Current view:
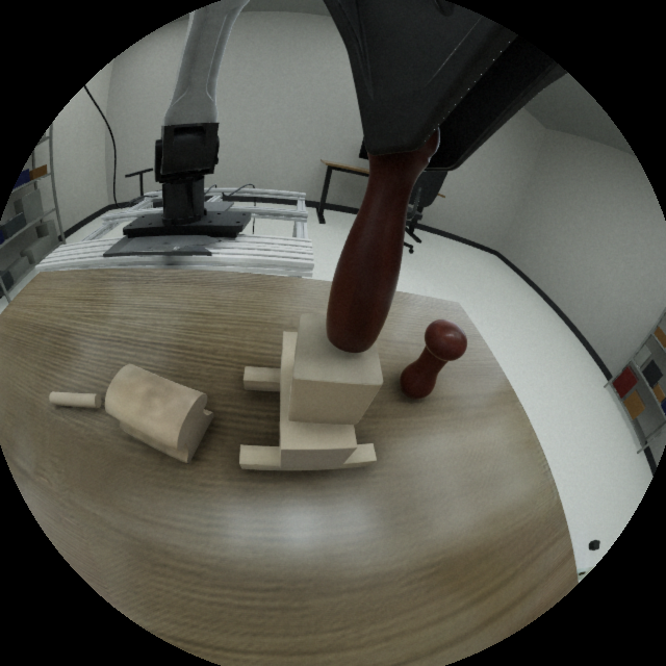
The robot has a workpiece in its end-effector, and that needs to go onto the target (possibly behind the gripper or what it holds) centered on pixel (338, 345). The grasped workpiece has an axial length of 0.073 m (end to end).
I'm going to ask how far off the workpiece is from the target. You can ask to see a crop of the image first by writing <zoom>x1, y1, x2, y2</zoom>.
<zoom>220, 80, 580, 440</zoom>
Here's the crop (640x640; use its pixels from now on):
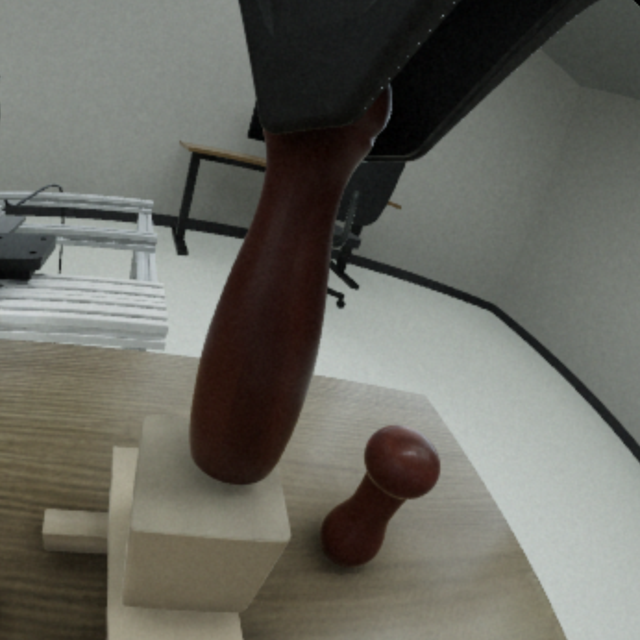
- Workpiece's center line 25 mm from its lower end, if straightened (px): [269, 342]
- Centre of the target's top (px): [211, 471]
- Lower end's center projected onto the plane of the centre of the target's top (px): [229, 462]
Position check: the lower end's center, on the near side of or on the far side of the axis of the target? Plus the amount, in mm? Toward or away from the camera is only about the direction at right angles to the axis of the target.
4 mm to the far side
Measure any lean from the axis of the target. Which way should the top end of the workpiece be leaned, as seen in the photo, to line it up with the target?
Right
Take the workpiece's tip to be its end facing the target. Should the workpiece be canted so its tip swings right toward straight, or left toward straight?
Left
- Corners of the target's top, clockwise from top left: [143, 411], [270, 429], [293, 544], [130, 528]
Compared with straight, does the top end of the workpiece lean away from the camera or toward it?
away
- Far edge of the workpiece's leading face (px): [239, 431]
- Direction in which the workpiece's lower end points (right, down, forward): [-0.16, 0.75, 0.64]
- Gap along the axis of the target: 2 mm
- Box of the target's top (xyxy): [130, 411, 293, 544]
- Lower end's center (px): [231, 456]
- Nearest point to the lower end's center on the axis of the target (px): [213, 464]
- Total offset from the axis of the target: 5 mm
